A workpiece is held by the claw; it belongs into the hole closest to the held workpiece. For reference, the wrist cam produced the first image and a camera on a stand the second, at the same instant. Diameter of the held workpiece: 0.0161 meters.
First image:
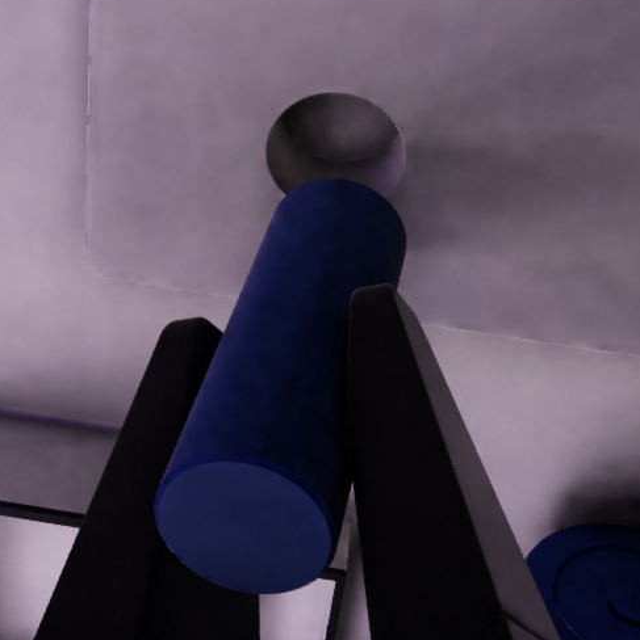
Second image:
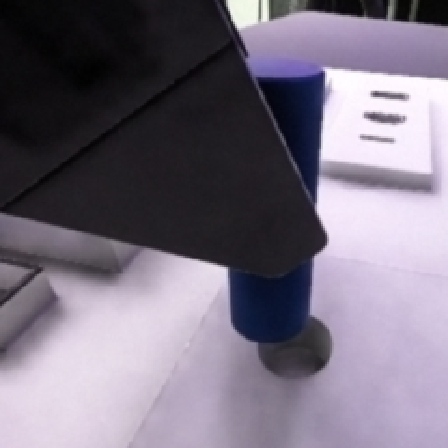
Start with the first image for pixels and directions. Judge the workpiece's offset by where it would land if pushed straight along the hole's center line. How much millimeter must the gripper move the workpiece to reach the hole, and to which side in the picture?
1.7 mm to the left
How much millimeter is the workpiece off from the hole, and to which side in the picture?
1.7 mm to the right
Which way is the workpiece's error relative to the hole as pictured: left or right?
Right
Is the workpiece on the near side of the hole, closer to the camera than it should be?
No
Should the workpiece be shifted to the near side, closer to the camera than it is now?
Yes
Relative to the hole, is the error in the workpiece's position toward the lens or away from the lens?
Away from the lens
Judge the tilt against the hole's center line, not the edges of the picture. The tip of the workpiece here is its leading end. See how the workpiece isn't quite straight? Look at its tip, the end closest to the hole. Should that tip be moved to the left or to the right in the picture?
Left
